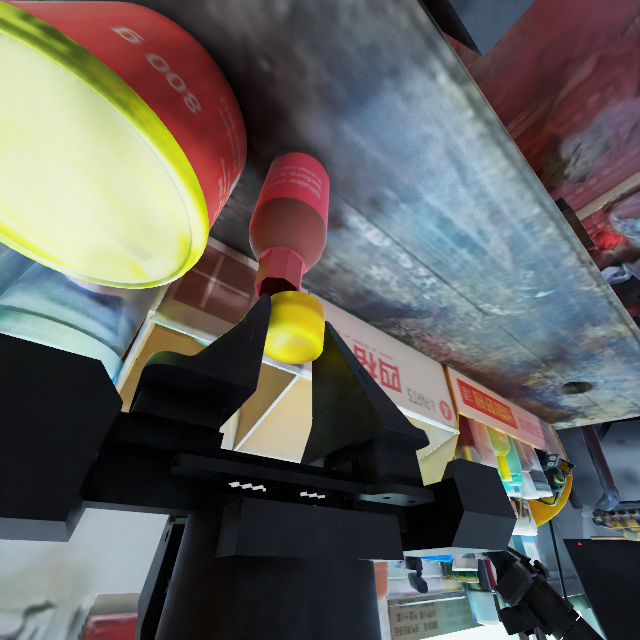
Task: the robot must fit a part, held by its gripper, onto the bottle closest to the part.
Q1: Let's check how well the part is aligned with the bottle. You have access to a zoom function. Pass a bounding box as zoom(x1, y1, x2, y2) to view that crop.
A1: zoom(250, 250, 380, 380)
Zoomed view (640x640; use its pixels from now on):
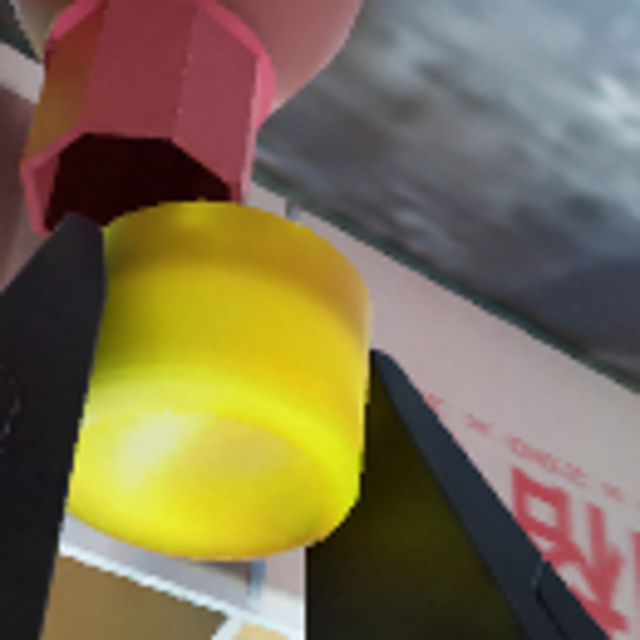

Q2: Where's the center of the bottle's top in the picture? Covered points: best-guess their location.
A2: (134, 206)

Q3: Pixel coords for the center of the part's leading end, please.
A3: (224, 292)

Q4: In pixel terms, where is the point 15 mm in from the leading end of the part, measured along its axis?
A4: (207, 398)

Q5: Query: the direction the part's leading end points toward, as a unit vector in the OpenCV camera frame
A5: [0.07, -0.79, 0.61]

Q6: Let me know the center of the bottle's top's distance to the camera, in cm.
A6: 16.9 cm

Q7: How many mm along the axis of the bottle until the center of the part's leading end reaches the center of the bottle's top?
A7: 15.1 mm

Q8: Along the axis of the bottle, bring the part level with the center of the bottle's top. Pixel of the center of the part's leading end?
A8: (237, 196)

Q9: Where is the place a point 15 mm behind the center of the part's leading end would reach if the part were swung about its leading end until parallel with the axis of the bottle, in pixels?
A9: (210, 398)

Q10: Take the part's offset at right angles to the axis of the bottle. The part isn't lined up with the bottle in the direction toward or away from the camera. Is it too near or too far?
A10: Too near

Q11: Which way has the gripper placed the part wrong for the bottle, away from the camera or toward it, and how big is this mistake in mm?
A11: Toward the camera, 5.0 mm.

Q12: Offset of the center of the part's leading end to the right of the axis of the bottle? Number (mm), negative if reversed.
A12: 12.2

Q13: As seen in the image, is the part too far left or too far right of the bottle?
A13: Too far right

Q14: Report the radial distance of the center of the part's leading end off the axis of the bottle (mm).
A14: 13.1

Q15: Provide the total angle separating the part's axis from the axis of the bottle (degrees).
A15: 1
